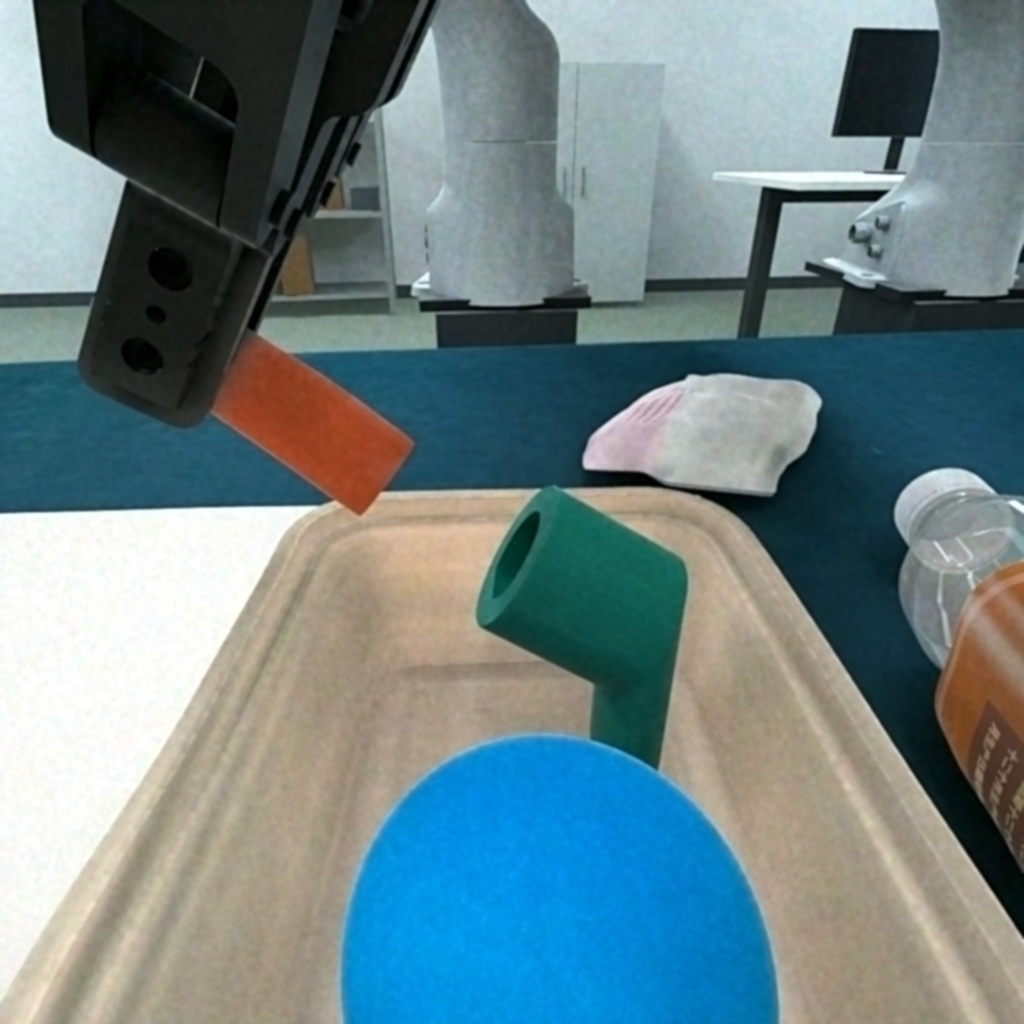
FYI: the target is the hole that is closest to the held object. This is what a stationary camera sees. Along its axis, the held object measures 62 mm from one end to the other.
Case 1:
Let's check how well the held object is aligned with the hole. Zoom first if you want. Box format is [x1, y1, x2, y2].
[80, 210, 570, 700]
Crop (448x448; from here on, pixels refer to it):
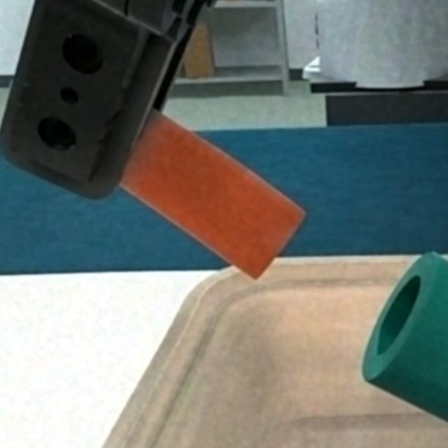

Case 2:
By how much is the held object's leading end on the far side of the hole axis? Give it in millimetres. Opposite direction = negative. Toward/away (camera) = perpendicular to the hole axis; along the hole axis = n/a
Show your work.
Leading end at (281, 247), hole at (397, 314)
Gap along the axis ≈ 31.0 mm
Pushed straight in, it lands at (398, 309)
Its miss has a component of 1.0 px farther from the camera
Scale that way ≈ 1.02 px/mm
Offset = 1.0 / 1.02 = 1.0 mm
So: 1.0

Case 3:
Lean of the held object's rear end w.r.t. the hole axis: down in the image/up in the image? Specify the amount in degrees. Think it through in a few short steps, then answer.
Leading end at (281, 247)
30 mm back along its center line: (165, 167)
If it were straight, that would be at (157, 180)
The difference has a component of 15.8 px up in the image
At about 4.62 px/mm, that's 15.8 / 4.62 = 3.4 mm
Its rear end leans asin(3.4 / 30) = 7° that way, so its leading end points down in the image
So: 7 degrees up

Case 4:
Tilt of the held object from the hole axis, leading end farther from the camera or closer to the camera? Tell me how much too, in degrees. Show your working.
Leading end at (281, 247)
30 mm back along its center line: (165, 167)
If it were straight, that would be at (157, 180)
The difference has a component of 0.5 px closer to the camera
At about 0.93 px/mm, that's 0.5 / 0.93 = 0.5 mm
Its rear end leans asin(0.5 / 30) = 1° that way, so its leading end points farther from the camera
So: 1 degree farther
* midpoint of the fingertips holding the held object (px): (86, 127)
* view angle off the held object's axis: 88 degrees
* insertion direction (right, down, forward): [0.86, 0.47, 0.21]
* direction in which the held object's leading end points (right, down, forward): [0.80, 0.56, 0.22]
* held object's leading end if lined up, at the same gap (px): (279, 252)
